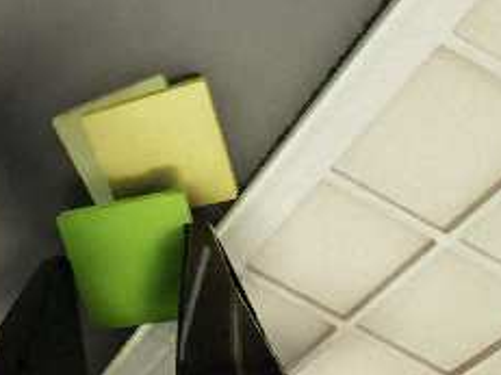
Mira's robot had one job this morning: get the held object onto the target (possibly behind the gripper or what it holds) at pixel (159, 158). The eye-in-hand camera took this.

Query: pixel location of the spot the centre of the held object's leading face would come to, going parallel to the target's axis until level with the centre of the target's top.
(147, 225)

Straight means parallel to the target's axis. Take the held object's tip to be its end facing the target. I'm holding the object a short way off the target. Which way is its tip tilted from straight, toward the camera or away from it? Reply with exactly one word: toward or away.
away

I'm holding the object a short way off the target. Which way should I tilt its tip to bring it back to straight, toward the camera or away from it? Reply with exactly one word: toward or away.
toward

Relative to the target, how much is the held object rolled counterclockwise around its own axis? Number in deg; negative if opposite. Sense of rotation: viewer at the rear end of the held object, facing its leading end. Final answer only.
-1

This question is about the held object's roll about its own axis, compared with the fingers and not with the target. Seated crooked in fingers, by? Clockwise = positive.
+2°

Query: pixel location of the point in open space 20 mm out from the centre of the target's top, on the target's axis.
(143, 206)

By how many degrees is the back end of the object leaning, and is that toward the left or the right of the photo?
5°, toward the left.

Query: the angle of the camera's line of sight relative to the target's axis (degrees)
26°

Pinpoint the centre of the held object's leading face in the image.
(137, 260)

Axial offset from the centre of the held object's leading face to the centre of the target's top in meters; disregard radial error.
0.013 m

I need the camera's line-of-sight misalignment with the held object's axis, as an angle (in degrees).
28°

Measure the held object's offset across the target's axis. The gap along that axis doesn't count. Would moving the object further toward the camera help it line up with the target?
Yes

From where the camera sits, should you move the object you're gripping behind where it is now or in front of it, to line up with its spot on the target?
In front
